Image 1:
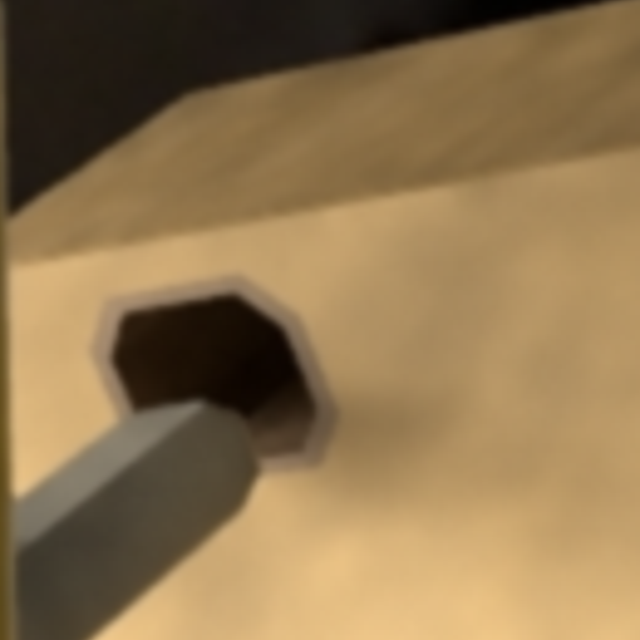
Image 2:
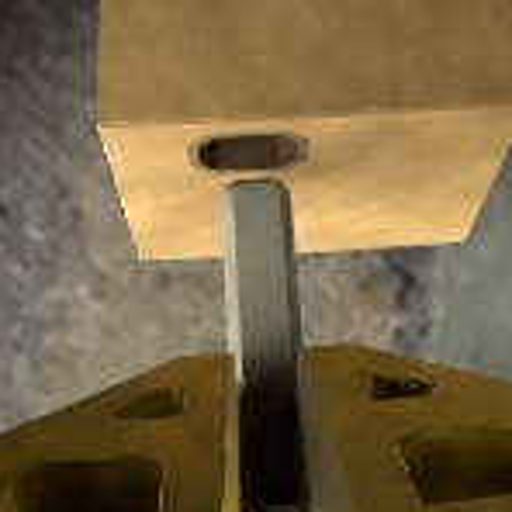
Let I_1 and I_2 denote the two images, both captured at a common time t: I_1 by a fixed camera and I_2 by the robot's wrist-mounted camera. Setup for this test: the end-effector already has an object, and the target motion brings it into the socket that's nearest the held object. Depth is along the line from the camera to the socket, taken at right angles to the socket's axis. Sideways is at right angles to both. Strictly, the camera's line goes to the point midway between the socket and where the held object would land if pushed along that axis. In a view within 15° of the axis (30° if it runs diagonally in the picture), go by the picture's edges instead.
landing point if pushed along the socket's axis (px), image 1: [236, 418]
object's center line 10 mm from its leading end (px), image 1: [80, 547]
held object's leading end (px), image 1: [206, 444]
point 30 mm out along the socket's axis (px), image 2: [262, 444]
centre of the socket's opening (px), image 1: [212, 382]
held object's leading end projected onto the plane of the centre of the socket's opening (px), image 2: [253, 161]
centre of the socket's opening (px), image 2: [248, 153]
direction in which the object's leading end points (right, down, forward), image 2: [-0.03, -0.84, 0.54]
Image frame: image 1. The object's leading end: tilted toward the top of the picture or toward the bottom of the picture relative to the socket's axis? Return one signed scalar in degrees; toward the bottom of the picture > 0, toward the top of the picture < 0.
+1
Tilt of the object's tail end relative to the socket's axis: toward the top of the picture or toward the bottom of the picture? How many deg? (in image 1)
up, 1°
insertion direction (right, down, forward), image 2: [-0.02, -0.86, 0.51]
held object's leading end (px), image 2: [254, 183]
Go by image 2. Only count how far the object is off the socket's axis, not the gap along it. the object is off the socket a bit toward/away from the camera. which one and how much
away, 2.0 mm
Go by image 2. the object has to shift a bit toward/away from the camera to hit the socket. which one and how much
toward, 2.0 mm
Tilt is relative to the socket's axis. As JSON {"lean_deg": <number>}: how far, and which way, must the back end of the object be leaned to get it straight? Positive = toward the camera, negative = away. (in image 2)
{"lean_deg": -2}
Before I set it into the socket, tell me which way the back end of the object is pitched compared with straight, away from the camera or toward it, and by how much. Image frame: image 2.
Toward the camera by 2°
